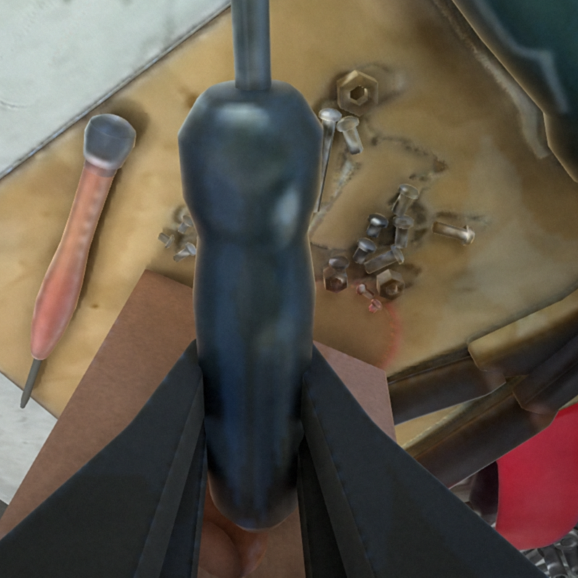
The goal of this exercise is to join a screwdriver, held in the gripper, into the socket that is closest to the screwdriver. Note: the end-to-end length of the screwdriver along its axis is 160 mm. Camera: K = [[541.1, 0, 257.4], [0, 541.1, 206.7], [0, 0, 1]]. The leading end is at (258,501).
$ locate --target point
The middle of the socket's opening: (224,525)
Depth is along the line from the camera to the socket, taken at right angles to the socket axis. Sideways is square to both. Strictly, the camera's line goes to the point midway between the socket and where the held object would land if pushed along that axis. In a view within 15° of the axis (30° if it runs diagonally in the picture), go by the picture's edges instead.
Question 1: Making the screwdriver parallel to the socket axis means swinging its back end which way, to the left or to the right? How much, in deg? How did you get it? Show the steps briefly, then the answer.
Leading end at (258,501)
50 mm back along its center line: (254,301)
If it were straight, that would be at (377,324)
The difference has a component of 112.0 px to the left
At about 6.11 px/mm, that's 112.0 / 6.11 = 18.3 mm
Its back end leans asin(18.3 / 50) = 21° that way, so its leading end points to the right
Final answer: 21° right

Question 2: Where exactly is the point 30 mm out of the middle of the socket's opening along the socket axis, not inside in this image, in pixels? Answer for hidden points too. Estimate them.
(283,434)

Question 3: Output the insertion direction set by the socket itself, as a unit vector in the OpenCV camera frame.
[-0.40, 0.82, 0.41]

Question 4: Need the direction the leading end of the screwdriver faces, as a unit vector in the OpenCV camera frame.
[0.01, 0.90, 0.44]

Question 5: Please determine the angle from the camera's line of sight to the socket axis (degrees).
38

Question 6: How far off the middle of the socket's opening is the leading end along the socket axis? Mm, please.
10.2 mm

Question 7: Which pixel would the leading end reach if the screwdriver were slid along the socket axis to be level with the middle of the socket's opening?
(239,530)
